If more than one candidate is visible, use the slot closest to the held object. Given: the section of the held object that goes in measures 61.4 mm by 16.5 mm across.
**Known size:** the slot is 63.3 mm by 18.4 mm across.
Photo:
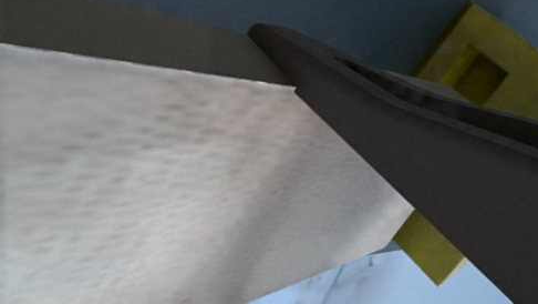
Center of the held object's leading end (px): (417, 168)
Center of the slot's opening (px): (434, 125)
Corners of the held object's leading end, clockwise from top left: (449, 86), (486, 114), (385, 247), (355, 216)
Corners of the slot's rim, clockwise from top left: (469, 42), (509, 73), (401, 205), (368, 172)
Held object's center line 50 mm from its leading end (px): (349, 177)
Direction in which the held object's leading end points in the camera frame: [0.48, 0.06, 0.87]
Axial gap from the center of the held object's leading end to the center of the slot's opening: 0.73 cm
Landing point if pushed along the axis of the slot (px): (424, 167)
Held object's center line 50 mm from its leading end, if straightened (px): (351, 177)
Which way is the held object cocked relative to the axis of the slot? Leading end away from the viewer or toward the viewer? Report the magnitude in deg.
Toward, 1°
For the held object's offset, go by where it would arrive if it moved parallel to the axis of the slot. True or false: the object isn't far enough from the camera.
False
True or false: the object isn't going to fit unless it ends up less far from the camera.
True
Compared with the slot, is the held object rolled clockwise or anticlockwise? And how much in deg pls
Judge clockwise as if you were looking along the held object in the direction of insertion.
Anticlockwise, 2°
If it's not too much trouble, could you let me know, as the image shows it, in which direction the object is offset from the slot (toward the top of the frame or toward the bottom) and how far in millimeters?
Toward the bottom of the frame, 15.2 mm
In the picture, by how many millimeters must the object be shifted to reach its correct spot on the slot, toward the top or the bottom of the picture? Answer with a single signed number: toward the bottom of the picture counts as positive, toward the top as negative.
-15.2 mm
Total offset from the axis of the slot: 1.60 cm
